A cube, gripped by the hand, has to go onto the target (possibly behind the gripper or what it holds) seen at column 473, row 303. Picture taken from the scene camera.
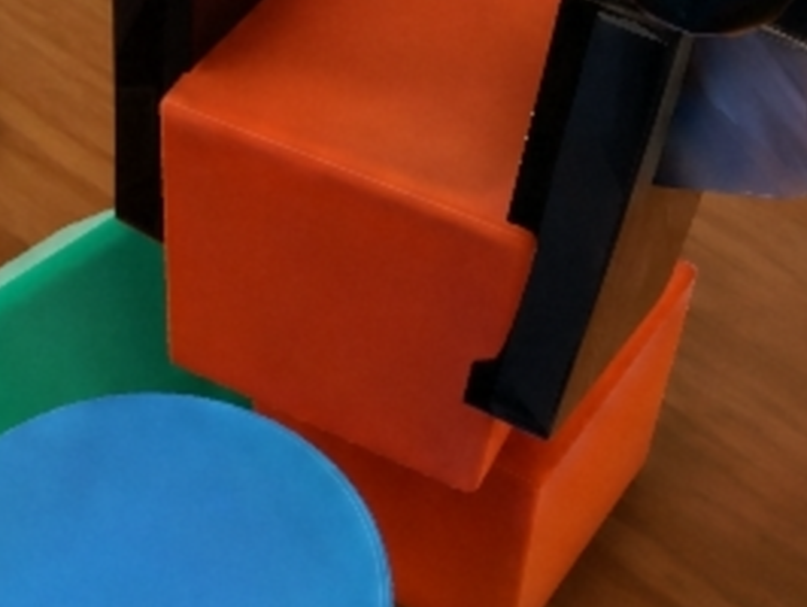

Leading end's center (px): (391, 311)
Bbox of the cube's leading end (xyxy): [165, 150, 610, 500]
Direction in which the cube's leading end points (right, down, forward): [0.04, 0.55, 0.84]
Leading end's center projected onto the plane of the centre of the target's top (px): (390, 328)
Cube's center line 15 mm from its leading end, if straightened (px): (397, 187)
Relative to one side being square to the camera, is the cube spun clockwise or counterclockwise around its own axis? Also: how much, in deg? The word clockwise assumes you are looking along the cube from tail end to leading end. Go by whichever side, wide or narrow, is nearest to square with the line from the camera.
19.5° clockwise
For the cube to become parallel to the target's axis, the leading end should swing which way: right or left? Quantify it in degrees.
3.6° right
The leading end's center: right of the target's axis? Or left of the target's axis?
Left
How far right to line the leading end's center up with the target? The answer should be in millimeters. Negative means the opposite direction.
7.1
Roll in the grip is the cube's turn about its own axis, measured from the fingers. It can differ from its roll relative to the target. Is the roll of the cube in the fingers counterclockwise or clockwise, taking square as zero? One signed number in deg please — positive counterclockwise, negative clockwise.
5.5
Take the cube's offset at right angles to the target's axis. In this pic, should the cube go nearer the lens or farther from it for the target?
Farther
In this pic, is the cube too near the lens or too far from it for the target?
Too near
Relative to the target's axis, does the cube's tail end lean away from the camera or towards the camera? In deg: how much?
0.2° towards
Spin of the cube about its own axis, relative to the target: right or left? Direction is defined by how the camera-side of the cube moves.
Right
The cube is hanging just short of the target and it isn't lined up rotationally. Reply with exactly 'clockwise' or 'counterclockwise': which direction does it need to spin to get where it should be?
clockwise
